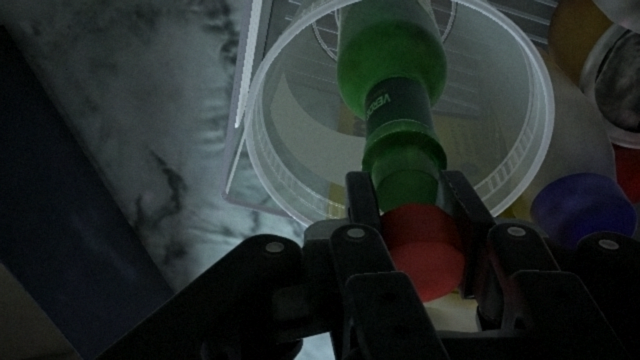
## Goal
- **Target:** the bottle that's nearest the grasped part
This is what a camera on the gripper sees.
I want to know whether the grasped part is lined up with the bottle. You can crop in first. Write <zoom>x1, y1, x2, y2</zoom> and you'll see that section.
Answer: <zoom>300, 110, 520, 330</zoom>
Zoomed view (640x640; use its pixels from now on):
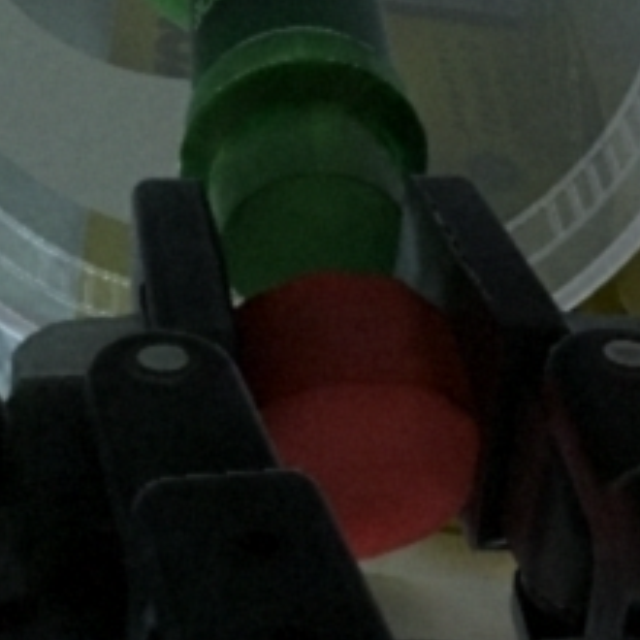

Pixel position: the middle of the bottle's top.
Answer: (313, 251)

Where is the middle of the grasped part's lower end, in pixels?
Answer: (326, 365)

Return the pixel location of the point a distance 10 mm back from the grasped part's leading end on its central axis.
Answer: (344, 439)

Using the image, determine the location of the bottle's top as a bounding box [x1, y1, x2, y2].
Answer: [217, 174, 410, 323]

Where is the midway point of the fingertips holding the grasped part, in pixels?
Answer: (293, 257)

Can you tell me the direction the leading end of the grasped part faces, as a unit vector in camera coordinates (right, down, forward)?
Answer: [-0.03, -0.59, 0.81]

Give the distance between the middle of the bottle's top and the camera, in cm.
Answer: 17.3 cm

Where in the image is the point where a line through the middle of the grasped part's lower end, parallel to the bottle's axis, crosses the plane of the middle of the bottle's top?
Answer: (310, 228)

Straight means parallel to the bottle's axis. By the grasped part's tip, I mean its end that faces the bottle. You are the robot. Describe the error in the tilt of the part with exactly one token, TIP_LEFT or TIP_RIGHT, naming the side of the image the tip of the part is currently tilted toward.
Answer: TIP_LEFT

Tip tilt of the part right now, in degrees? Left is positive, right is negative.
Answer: +5°

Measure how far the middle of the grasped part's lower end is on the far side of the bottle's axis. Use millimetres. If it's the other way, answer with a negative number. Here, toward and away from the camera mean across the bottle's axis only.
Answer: -3.1

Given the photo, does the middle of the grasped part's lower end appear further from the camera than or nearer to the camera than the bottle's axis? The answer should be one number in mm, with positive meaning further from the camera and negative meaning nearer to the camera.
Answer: -3.1

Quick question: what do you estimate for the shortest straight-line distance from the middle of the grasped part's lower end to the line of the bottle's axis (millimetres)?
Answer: 3.1 mm
